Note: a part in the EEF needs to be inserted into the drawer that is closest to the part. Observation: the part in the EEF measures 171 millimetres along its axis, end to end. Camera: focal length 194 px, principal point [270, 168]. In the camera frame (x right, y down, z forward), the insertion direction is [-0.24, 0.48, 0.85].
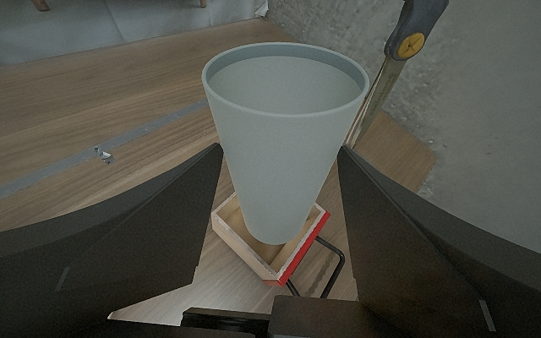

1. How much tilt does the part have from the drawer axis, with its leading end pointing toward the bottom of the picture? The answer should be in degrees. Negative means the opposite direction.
11

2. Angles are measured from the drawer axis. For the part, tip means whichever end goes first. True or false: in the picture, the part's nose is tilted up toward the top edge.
False

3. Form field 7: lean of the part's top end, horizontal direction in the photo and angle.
Left, 12°

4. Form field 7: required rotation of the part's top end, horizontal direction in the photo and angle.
Right, 12°

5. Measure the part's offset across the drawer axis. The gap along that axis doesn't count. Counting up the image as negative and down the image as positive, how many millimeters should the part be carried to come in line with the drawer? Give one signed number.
-10.6 mm

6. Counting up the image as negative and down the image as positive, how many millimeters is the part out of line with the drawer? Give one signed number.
+10.6 mm
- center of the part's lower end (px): [274, 215]
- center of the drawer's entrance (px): [272, 212]
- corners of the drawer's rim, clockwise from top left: [215, 213], [268, 164], [321, 211], [277, 274]
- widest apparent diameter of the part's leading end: 60 px
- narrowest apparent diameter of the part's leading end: 54 px
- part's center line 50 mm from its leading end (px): [275, 192]
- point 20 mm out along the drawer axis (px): [275, 207]
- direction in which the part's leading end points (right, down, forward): [-0.02, 0.65, 0.76]

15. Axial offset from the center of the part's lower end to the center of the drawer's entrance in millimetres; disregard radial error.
Hard to tell at this size: roughly 18 to 46 mm. A closer look would help.
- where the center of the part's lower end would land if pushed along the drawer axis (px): [269, 220]
